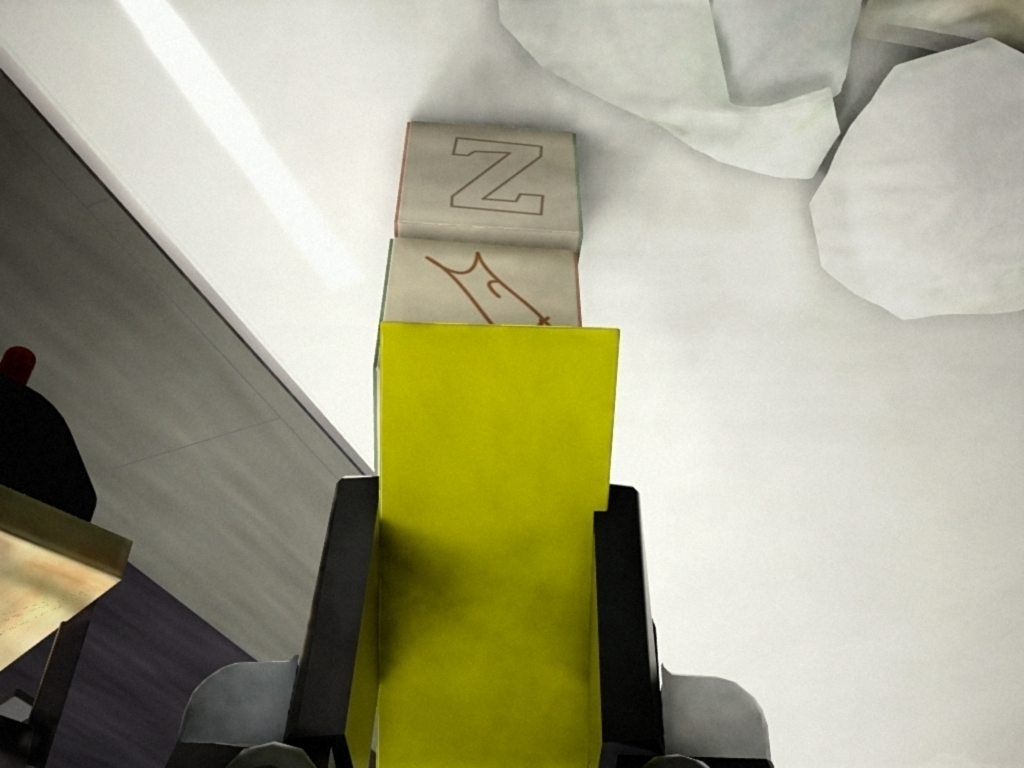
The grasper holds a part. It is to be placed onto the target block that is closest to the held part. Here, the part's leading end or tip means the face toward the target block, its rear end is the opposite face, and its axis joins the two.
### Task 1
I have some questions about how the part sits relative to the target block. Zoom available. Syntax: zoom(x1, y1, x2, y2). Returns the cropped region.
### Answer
zoom(300, 150, 870, 720)
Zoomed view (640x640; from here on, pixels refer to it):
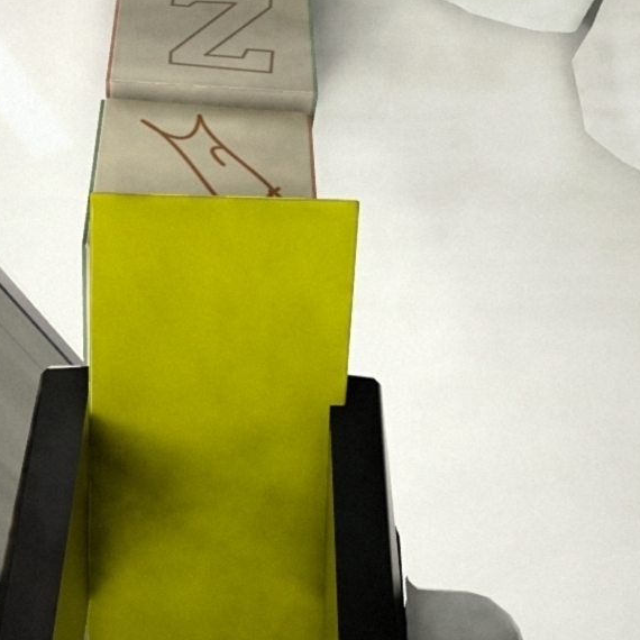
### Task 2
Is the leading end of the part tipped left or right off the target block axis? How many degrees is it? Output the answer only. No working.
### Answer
0.9° right
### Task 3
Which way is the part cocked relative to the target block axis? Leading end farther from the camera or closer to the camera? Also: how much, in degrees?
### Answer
9.8° farther
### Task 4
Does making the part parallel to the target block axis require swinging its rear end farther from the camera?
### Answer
Yes
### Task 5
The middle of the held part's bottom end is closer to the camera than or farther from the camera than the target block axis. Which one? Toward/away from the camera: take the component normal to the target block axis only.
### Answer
Closer
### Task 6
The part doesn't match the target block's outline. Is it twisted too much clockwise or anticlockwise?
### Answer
anticlockwise
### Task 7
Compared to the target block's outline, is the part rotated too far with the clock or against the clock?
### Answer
against
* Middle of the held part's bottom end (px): [218, 392]
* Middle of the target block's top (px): [194, 326]
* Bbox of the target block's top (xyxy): [79, 243, 324, 397]
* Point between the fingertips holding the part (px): [217, 414]
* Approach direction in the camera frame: [0.00, -0.74, 0.68]
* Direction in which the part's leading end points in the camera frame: [0.01, -0.61, 0.79]
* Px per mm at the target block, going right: 7.3
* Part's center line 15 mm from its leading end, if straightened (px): [216, 496]
